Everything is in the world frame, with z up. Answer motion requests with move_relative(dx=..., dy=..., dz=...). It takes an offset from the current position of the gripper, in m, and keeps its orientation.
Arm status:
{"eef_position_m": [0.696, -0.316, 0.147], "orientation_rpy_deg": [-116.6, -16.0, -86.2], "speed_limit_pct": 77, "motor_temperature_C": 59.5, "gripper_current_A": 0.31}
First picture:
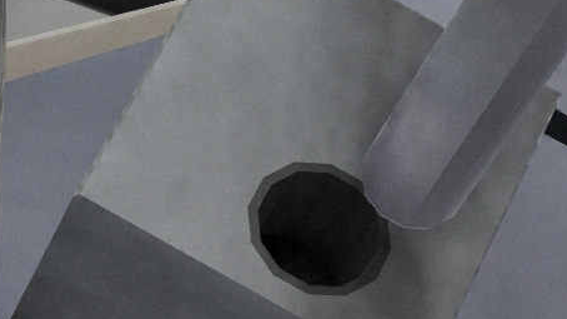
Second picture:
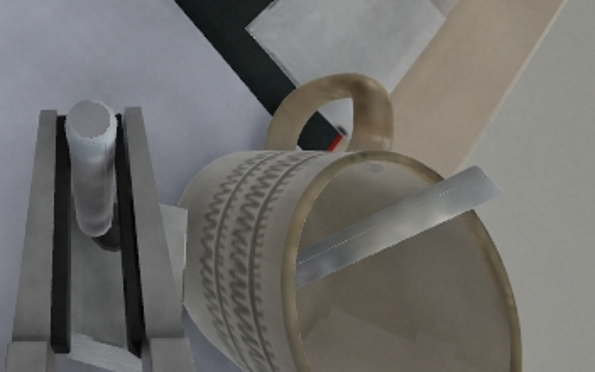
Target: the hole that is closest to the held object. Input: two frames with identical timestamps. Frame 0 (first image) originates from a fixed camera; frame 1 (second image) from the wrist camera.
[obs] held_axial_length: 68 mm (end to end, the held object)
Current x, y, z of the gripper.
[0.696, -0.316, 0.147]
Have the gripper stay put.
move_relative(dx=0.000, dy=0.000, dz=0.000)
